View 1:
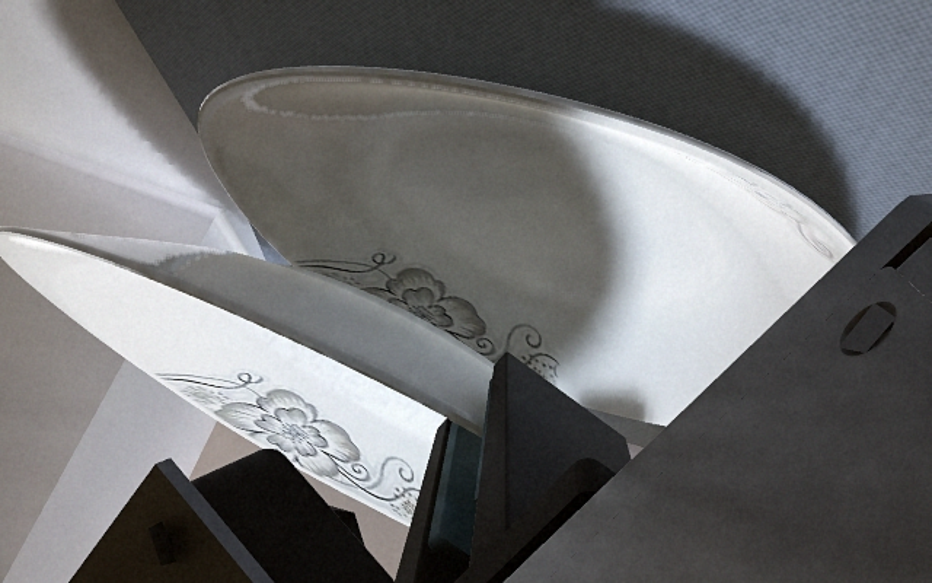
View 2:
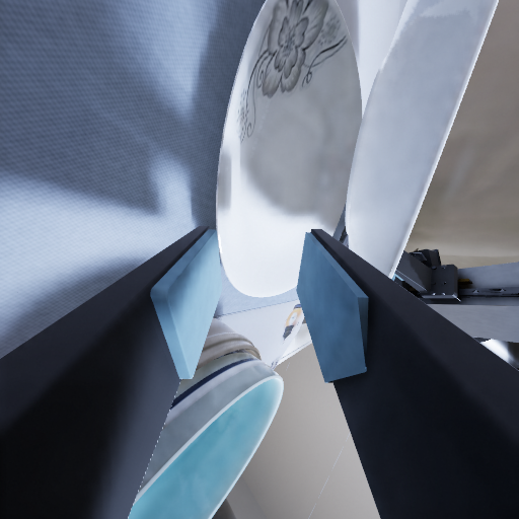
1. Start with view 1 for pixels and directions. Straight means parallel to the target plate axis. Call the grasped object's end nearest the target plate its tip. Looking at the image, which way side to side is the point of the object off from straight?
Right
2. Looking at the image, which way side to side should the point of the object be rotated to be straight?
Left
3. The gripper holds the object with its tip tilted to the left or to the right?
The tip is tilted to the right.
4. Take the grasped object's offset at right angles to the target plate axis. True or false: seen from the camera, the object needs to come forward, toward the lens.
True
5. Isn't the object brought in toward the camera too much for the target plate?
No
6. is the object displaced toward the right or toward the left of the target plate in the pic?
toward the left
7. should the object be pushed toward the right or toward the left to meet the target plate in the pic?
toward the right
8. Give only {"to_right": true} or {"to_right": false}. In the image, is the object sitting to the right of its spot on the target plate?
{"to_right": false}
